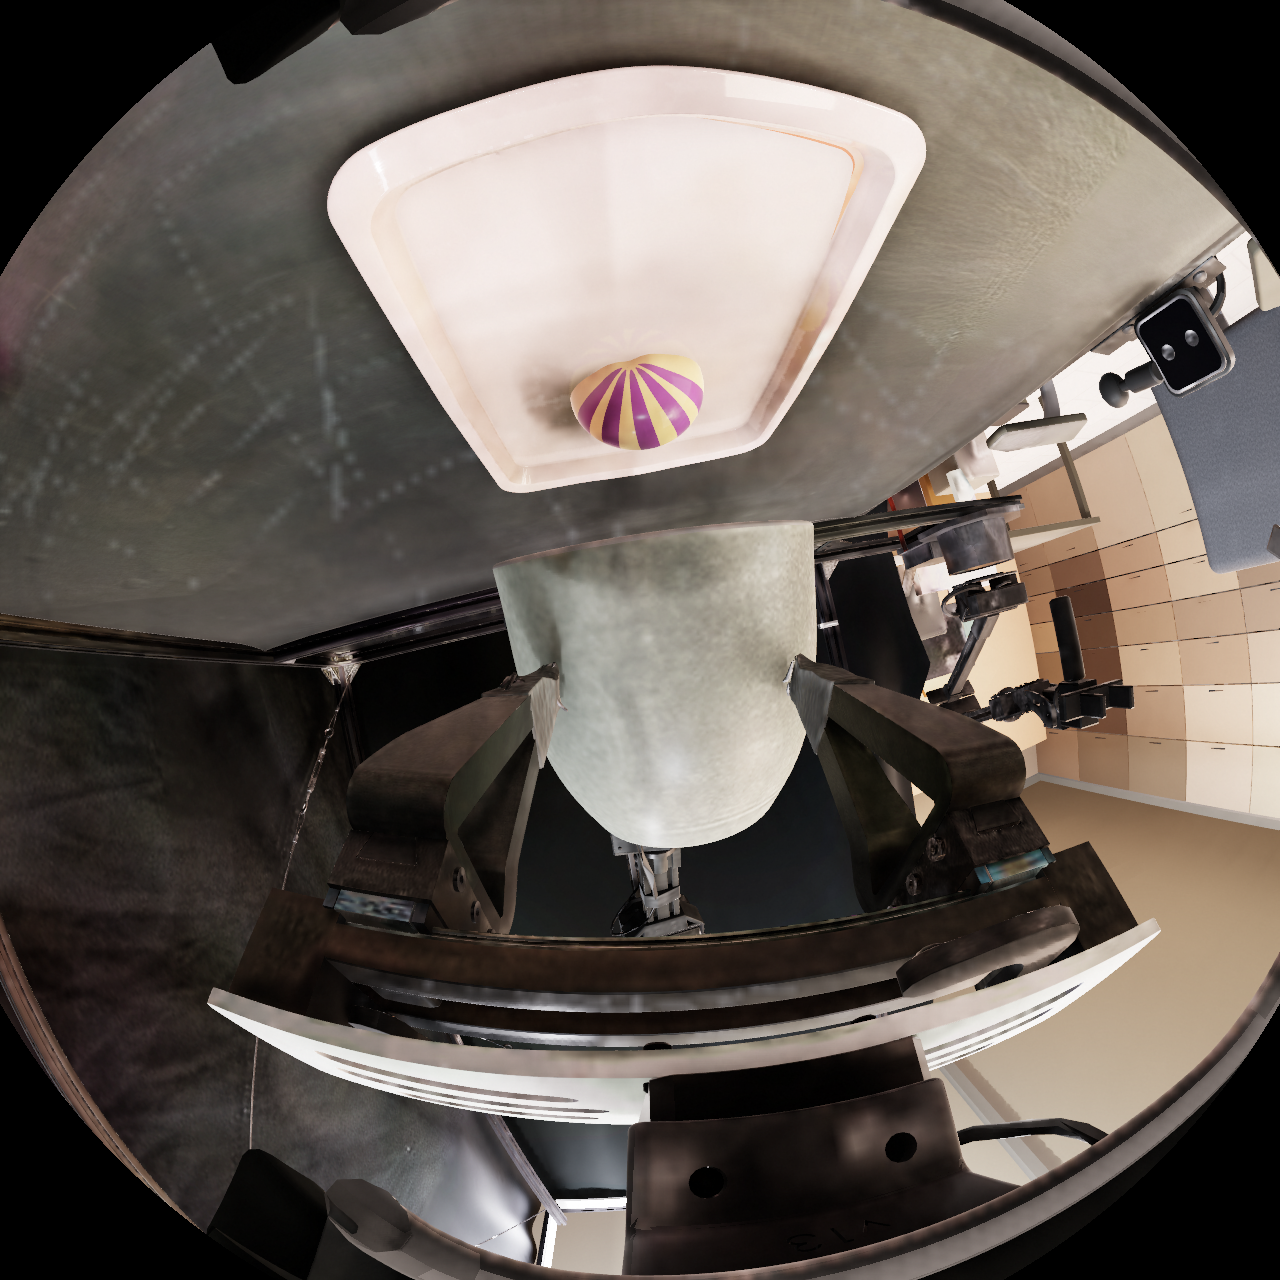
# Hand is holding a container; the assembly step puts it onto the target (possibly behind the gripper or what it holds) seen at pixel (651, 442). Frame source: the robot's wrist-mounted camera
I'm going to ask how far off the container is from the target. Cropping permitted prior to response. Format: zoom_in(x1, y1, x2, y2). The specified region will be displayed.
zoom_in(360, 360, 860, 860)
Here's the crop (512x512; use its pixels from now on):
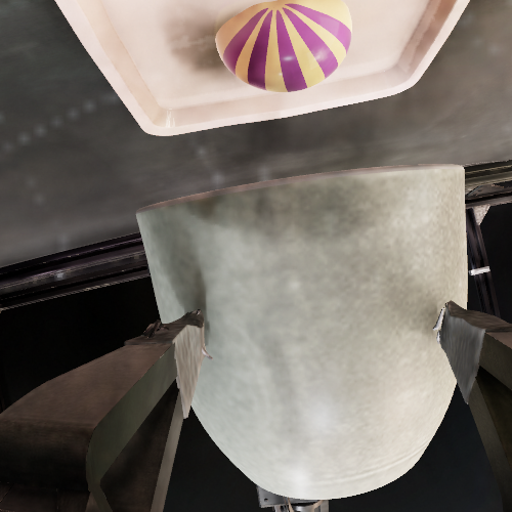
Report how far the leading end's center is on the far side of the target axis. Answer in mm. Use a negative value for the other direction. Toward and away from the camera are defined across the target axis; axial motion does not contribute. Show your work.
Leading end at (300, 184), target at (298, 84)
Gap along the axis ≈ 40.1 mm
Pushed straight on, it lands at (279, 91)
Its miss has a component of 2.5 px away from the camera
Scale that way ≈ 1.05 px/mm
Offset = 2.5 / 1.05 = 2.4 mm
Answer: 2.4
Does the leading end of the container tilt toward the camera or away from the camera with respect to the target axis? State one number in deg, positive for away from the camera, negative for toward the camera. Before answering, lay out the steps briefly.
If it were straight, the container would be seen about 75° from end-on
It's seen about 87° from end-on
Its rear end leans 87 - 75 = 12° away from the camera, so its leading end points toward the camera
Answer: -12
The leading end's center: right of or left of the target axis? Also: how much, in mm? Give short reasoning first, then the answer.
Leading end at (300, 184), target at (298, 84)
Gap along the axis ≈ 40.1 mm
Pushed straight on, it lands at (279, 91)
Its miss has a component of 20.2 px left
Scale that way ≈ 2.51 px/mm
Offset = 20.2 / 2.51 = 8.0 mm
Answer: 8.0 mm left
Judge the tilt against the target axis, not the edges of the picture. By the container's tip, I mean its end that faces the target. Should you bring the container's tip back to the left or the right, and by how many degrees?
The left, 6°
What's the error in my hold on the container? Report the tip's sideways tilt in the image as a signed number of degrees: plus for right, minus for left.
6°
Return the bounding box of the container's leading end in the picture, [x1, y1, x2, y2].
[137, 161, 462, 207]
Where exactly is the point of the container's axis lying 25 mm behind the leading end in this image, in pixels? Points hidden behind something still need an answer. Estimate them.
(309, 248)
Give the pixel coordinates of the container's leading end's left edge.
(145, 207)
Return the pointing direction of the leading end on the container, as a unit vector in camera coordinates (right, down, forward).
[-0.13, -0.98, -0.14]
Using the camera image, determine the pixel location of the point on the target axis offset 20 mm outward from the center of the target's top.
(309, 129)
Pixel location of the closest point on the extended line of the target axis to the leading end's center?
(321, 178)
